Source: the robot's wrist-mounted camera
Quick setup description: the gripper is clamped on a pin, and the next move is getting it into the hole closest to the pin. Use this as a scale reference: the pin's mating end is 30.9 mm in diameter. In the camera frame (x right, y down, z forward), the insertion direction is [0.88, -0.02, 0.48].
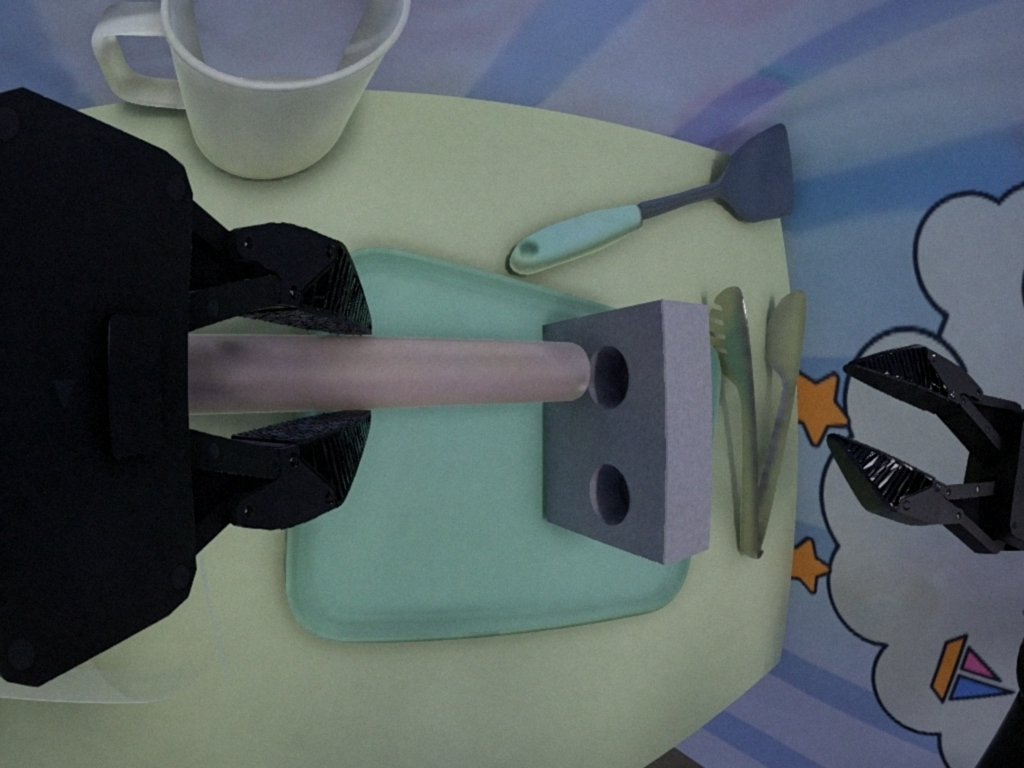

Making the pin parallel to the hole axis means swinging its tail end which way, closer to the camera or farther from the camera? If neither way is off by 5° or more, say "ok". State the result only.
ok

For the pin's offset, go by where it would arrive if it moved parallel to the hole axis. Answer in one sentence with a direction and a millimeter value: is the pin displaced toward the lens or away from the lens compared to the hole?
It is displaced 11 mm away from the lens.

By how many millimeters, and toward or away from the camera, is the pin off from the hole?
11 mm away from the camera.

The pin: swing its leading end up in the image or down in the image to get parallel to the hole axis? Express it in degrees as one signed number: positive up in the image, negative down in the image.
0

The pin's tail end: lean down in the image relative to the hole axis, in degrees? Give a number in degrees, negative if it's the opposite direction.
0

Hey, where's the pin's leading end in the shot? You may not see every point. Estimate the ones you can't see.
(573, 371)

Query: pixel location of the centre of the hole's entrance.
(606, 377)

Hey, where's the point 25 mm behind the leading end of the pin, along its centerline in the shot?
(533, 371)

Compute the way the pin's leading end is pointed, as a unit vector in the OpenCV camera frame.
[0.84, -0.02, 0.54]

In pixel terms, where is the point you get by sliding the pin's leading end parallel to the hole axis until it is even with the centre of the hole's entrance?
(593, 371)

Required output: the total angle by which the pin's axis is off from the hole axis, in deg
4
